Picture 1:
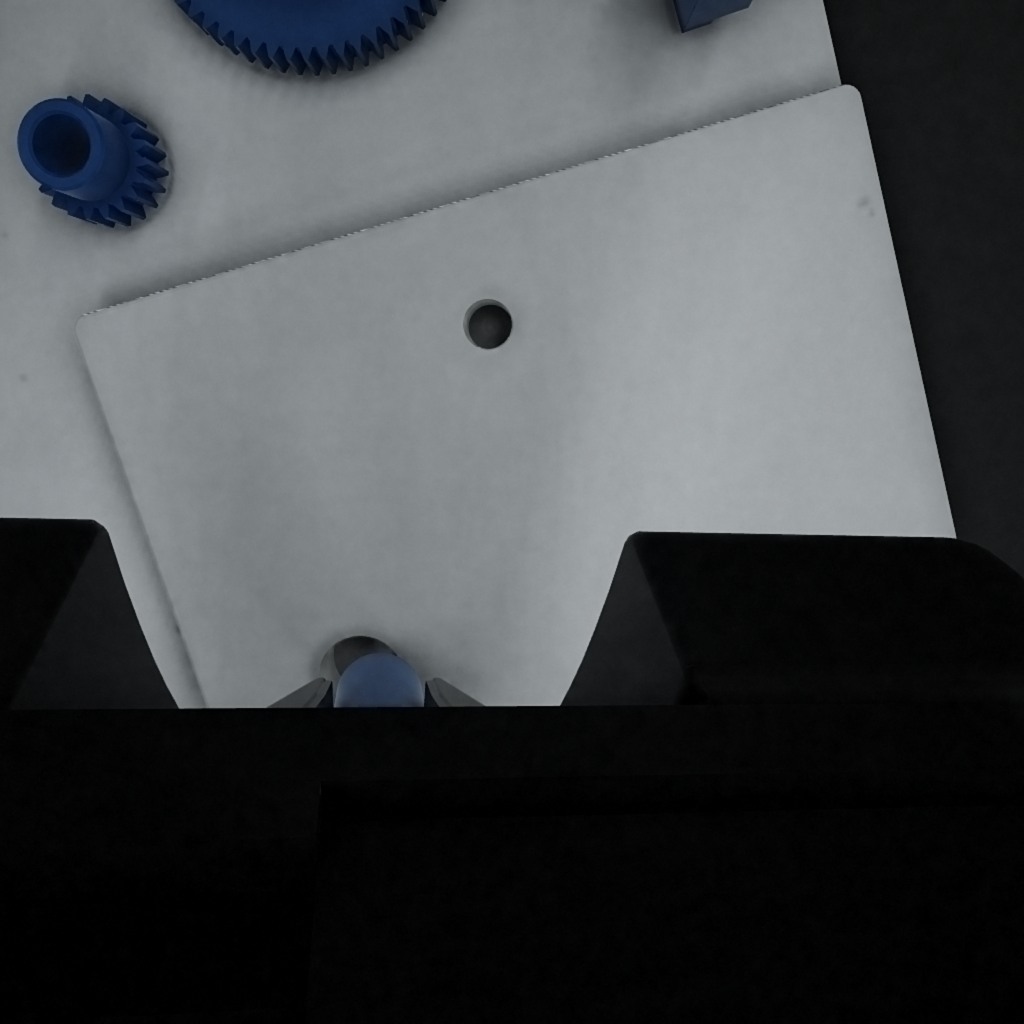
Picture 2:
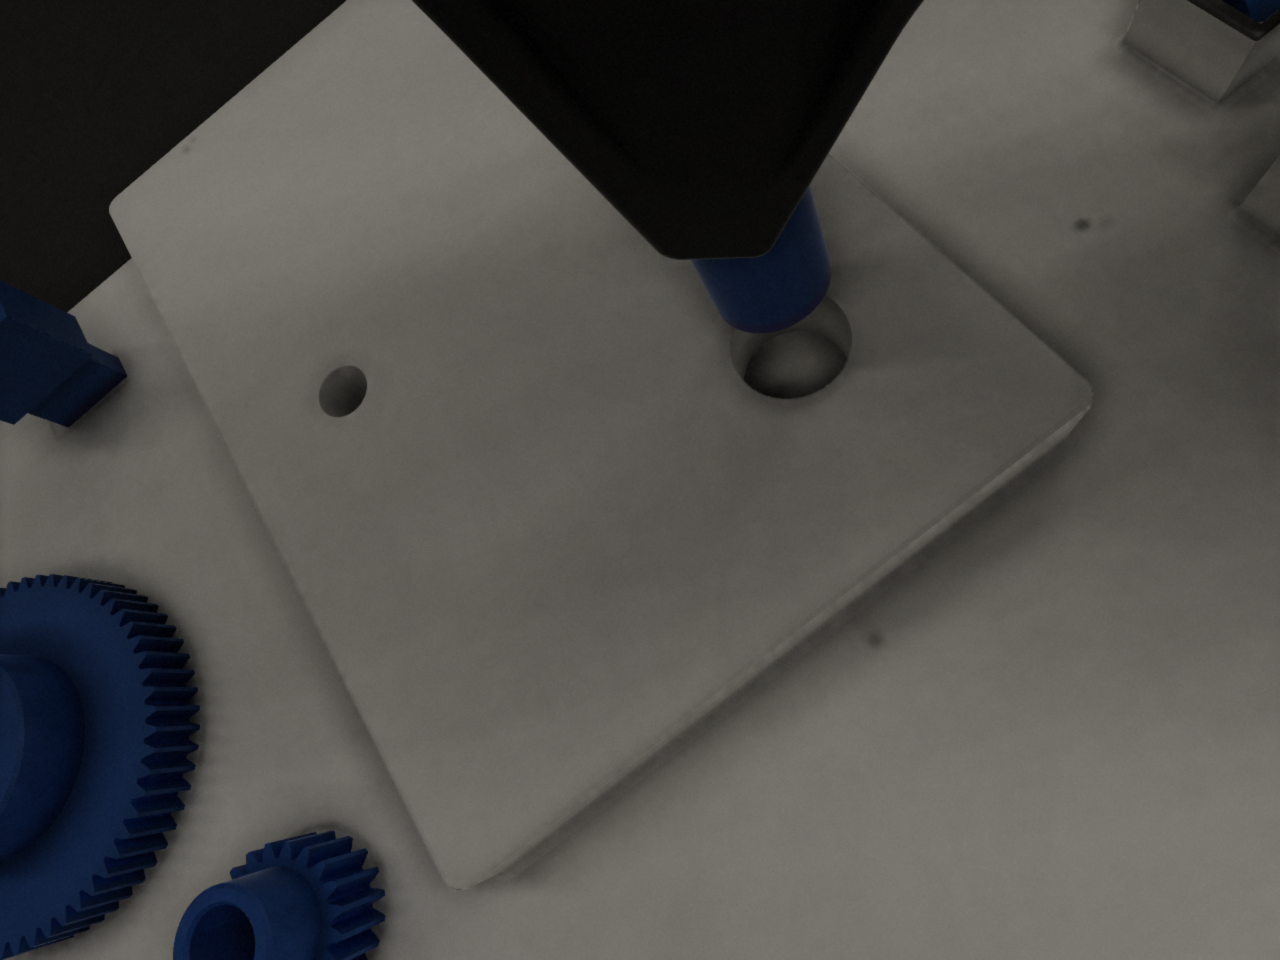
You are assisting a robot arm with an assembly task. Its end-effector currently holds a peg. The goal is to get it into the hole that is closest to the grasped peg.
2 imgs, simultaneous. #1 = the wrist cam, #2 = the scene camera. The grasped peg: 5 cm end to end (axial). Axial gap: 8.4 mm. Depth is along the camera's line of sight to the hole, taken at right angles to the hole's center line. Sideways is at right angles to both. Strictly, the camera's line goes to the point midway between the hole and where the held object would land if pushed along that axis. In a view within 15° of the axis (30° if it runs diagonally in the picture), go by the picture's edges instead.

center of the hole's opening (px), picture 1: (361, 677)
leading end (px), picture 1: (379, 693)
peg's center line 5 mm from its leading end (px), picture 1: (379, 701)
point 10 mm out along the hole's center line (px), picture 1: (351, 695)
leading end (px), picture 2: (771, 283)
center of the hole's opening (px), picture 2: (789, 342)
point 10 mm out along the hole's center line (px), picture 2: (783, 308)
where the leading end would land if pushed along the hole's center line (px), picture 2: (777, 312)
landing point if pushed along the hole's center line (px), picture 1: (386, 678)

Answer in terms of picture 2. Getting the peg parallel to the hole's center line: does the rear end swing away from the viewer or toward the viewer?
toward

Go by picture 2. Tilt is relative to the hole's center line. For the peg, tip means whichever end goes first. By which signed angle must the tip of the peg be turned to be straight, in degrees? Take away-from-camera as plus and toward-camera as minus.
+7°

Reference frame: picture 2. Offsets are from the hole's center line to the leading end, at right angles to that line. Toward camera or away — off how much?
5 mm away from the camera.

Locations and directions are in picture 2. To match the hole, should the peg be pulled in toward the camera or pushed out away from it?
Pulled in

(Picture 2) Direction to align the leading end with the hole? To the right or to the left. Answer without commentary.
right

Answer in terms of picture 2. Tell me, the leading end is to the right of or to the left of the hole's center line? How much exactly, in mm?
left, 1 mm

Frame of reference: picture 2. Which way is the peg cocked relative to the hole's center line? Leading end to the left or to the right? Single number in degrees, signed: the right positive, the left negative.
7

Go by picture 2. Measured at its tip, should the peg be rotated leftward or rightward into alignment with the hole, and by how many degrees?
Leftward, 7°

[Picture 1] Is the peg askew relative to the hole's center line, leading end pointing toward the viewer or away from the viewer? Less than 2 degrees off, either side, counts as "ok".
away

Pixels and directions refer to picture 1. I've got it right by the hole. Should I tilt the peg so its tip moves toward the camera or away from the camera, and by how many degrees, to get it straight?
Tip toward the camera, 8°
